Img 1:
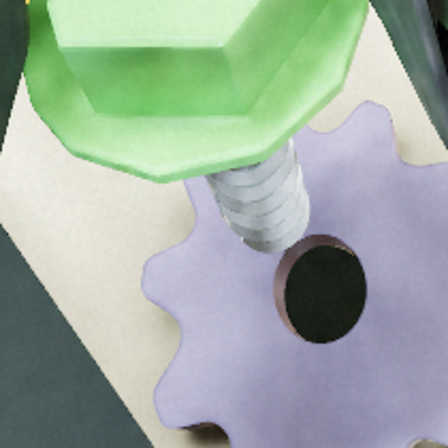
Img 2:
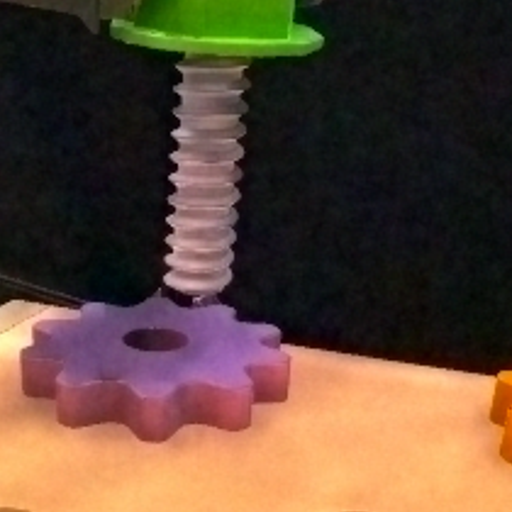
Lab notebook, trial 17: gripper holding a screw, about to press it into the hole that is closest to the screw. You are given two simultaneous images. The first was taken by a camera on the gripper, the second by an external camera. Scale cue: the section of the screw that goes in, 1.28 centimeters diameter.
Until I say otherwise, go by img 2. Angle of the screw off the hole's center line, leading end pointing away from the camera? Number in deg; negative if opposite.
12

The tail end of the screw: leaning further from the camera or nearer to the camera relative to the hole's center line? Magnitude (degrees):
nearer, 12 degrees

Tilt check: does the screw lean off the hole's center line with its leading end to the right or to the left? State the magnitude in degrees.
left, 2 degrees

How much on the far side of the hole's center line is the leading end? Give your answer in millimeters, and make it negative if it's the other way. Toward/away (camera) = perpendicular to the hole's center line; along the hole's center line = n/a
-5.2

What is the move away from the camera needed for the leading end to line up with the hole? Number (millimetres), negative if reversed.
5.2
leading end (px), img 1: (271, 211)
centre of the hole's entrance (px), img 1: (319, 286)
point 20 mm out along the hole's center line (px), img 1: (293, 264)
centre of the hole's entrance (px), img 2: (156, 338)
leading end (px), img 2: (193, 285)
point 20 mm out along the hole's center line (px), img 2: (157, 241)
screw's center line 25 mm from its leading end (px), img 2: (202, 158)
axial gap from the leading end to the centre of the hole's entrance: 12.8 mm
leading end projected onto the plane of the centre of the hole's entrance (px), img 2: (191, 349)
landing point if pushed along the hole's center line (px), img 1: (288, 229)
